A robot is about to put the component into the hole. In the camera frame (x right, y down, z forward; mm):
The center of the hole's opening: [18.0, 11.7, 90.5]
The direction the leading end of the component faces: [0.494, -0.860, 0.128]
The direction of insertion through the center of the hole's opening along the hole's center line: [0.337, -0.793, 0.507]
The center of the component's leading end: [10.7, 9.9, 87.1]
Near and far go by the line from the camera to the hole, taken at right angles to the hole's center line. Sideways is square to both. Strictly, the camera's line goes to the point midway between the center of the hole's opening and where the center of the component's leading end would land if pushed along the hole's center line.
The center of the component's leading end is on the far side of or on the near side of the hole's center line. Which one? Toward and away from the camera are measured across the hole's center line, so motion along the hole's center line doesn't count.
near side
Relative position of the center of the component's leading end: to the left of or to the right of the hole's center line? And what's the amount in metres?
left, 0.0068 m
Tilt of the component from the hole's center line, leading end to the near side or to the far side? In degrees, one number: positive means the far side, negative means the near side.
-21
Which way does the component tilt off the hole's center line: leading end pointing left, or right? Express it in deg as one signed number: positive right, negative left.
12
